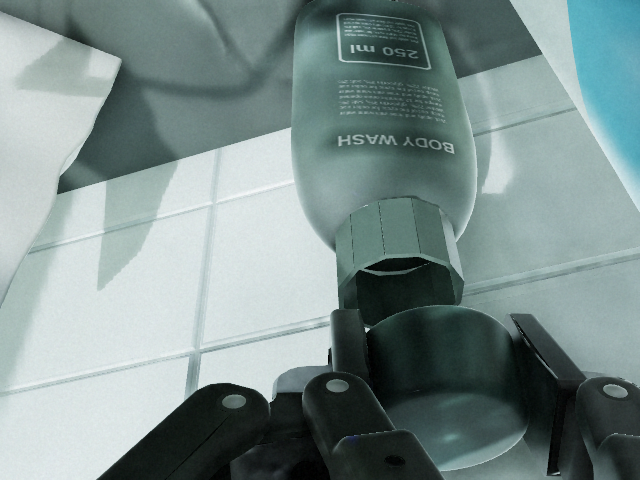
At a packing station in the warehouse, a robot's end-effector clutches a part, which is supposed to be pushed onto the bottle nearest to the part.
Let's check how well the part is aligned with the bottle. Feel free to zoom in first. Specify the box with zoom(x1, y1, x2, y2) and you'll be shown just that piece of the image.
zoom(270, 140, 610, 480)
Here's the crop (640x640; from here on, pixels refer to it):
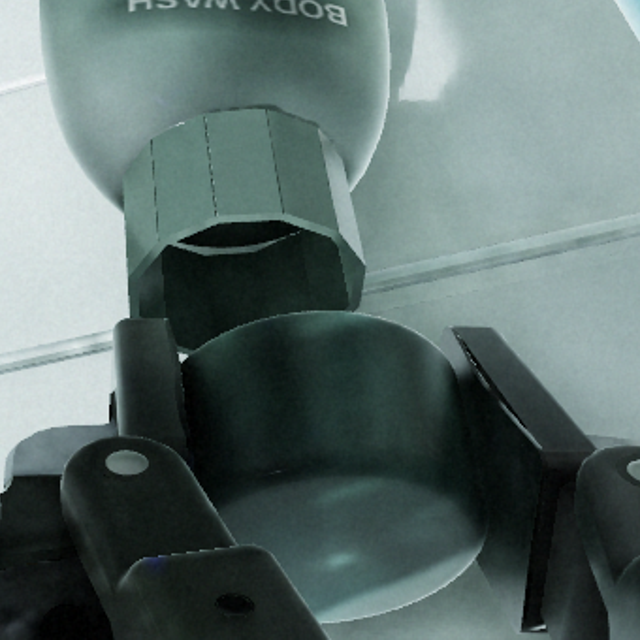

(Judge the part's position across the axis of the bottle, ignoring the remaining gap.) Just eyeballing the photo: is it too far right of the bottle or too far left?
It's too far right.

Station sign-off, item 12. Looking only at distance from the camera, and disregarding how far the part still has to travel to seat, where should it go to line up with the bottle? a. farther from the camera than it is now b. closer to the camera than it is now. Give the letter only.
b

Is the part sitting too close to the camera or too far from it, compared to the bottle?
Too far

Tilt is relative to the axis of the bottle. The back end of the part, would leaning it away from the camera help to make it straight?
Yes

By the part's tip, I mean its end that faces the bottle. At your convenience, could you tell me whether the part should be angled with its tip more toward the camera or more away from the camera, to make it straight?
Toward

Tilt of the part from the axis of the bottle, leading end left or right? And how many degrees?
1° right

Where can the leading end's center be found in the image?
(306, 393)

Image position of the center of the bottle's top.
(245, 292)

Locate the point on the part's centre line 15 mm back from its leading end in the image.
(322, 492)

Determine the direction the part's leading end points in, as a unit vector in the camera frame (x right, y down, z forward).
[0.00, -0.68, 0.74]

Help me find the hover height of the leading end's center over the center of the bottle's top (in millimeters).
15.6

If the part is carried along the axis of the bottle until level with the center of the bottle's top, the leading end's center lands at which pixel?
(289, 299)

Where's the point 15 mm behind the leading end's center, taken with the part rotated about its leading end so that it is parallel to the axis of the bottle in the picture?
(324, 496)
